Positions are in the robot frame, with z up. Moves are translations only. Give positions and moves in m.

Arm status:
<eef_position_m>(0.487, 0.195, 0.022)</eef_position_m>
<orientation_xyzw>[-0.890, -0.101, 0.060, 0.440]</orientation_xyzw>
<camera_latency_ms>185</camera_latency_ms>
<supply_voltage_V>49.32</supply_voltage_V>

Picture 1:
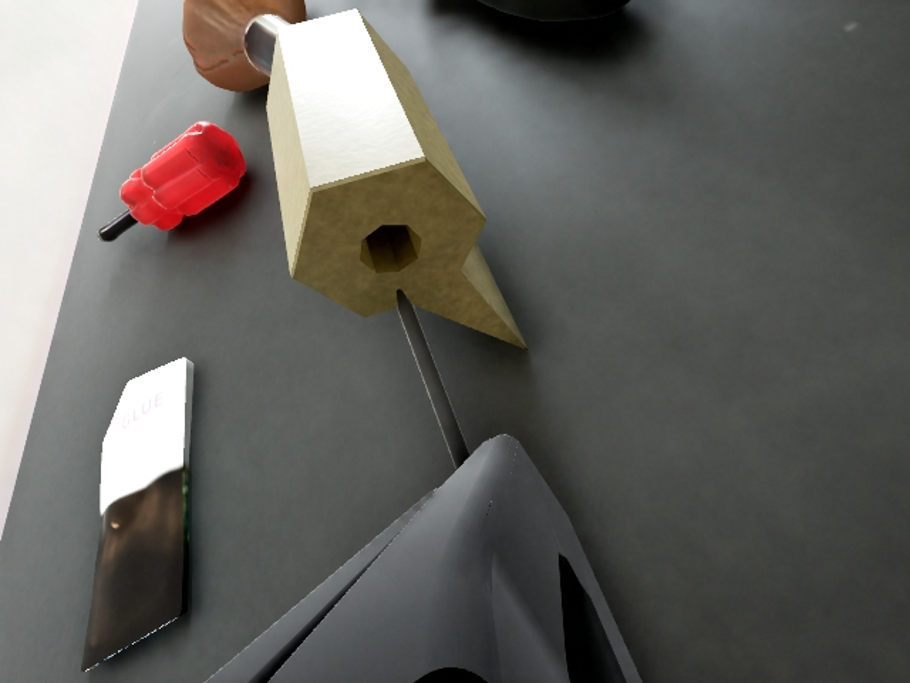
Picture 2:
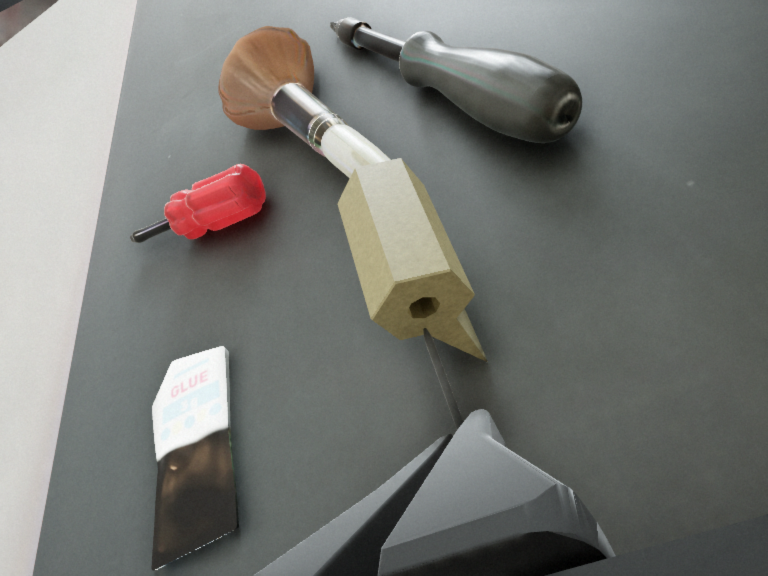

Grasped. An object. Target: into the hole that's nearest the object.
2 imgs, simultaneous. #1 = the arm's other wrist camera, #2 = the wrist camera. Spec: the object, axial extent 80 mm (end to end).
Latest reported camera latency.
185 ms
